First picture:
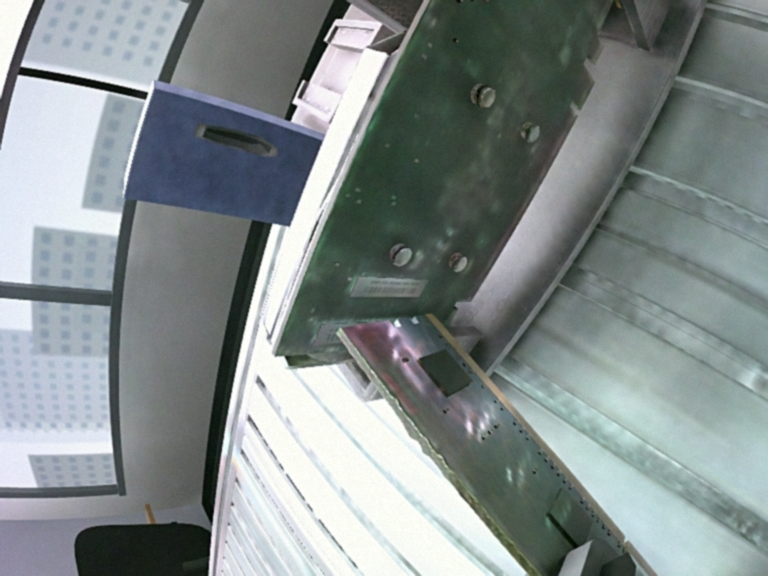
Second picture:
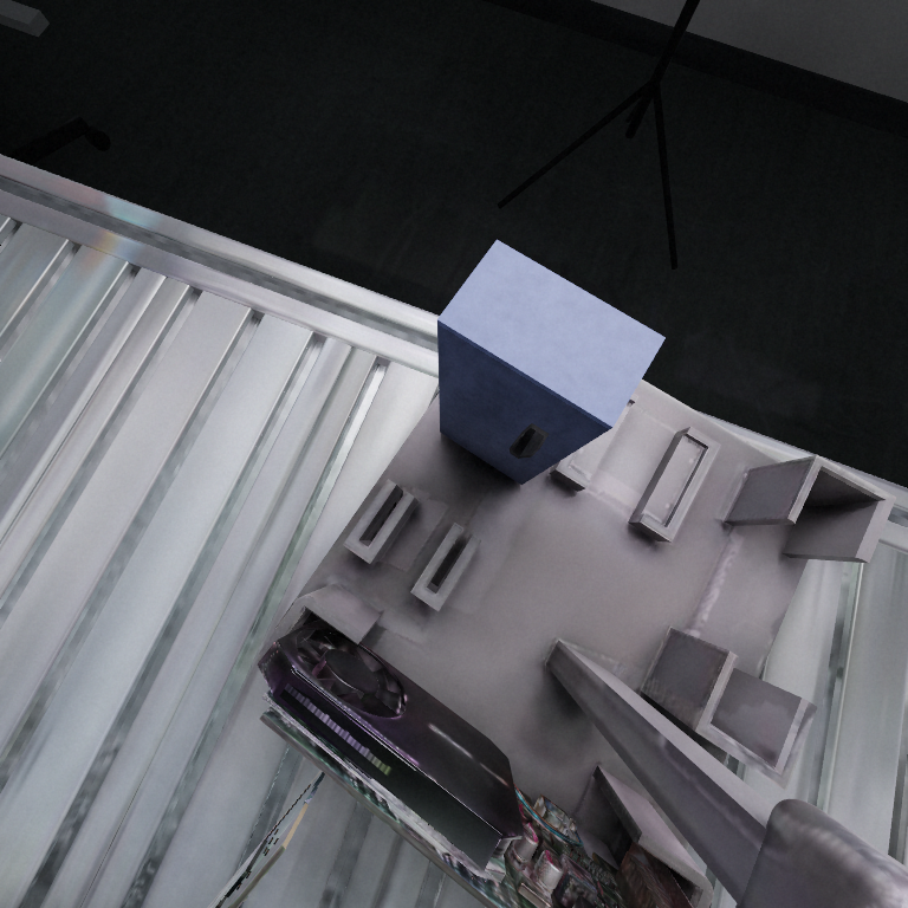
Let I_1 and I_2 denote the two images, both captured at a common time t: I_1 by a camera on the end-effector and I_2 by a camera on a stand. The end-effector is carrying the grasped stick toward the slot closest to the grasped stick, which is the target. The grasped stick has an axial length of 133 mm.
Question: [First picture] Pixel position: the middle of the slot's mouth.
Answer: [238, 140]
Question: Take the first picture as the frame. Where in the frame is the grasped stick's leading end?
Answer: [391, 321]
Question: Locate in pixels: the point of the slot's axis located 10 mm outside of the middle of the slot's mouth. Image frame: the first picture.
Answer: [243, 146]
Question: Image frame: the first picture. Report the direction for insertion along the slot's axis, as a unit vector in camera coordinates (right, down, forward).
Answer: [-0.54, -0.59, 0.60]
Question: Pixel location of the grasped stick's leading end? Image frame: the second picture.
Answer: [309, 798]
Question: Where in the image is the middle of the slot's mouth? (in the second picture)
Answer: [526, 445]
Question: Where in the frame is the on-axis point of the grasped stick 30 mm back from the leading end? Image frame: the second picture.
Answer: [244, 878]
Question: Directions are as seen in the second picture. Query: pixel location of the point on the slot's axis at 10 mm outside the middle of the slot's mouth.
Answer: [512, 467]
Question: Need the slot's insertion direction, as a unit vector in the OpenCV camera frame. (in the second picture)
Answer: [0.55, -0.81, 0.19]
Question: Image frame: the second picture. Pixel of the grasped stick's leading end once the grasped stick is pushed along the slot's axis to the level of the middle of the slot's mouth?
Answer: [531, 446]
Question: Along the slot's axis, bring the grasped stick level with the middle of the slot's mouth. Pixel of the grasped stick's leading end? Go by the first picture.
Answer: [236, 135]
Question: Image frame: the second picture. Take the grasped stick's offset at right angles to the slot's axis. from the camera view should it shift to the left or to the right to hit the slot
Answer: to the left
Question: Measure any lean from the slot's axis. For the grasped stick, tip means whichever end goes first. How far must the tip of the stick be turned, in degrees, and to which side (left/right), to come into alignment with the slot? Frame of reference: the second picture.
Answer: 7 degrees, left
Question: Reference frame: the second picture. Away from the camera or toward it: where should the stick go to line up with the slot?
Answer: Away from it
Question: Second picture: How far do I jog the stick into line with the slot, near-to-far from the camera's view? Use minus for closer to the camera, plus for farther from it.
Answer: +1.6 mm
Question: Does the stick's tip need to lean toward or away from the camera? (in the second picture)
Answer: It needs to lean away from the camera.
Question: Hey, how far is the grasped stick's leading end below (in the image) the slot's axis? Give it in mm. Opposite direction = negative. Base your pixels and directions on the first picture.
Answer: -2.3
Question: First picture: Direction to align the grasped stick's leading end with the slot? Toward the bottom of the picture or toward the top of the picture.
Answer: down
